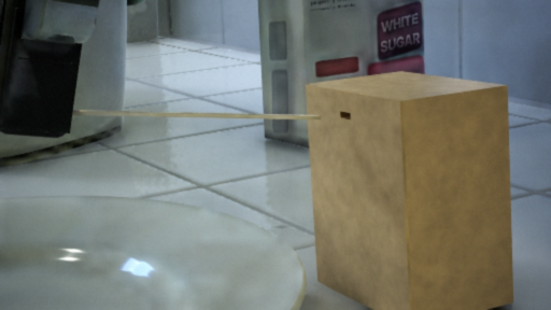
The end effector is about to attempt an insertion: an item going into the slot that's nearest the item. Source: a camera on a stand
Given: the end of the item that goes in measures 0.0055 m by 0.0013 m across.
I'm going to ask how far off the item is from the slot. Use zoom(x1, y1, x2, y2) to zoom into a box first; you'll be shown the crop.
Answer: zoom(250, 50, 380, 180)
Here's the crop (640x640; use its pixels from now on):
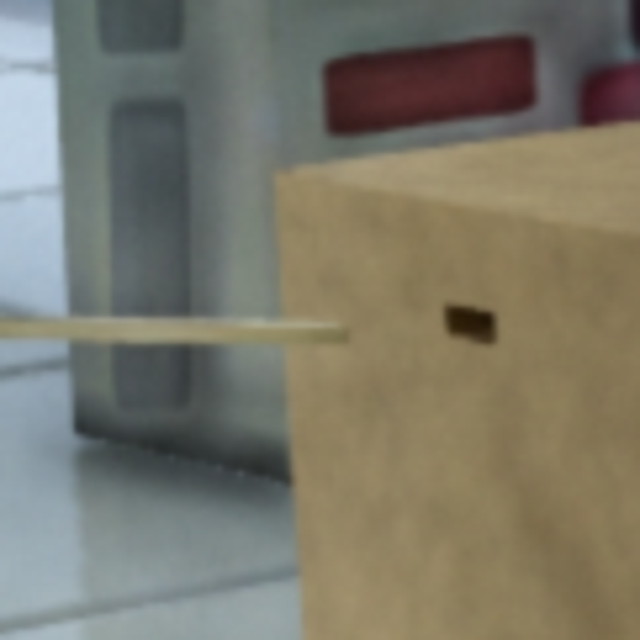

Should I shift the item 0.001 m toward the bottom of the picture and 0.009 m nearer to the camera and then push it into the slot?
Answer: No. Swing the item's rear end 8° toward the bottom of the picture and 9° further from the camera, pivoting on its leading end. Then make that move, and push it straight in.
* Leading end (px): (331, 333)
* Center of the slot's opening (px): (470, 324)
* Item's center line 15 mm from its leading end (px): (150, 329)
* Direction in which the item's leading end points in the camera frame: [0.82, 0.00, 0.57]
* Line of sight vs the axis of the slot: 60°
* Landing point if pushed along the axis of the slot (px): (406, 322)
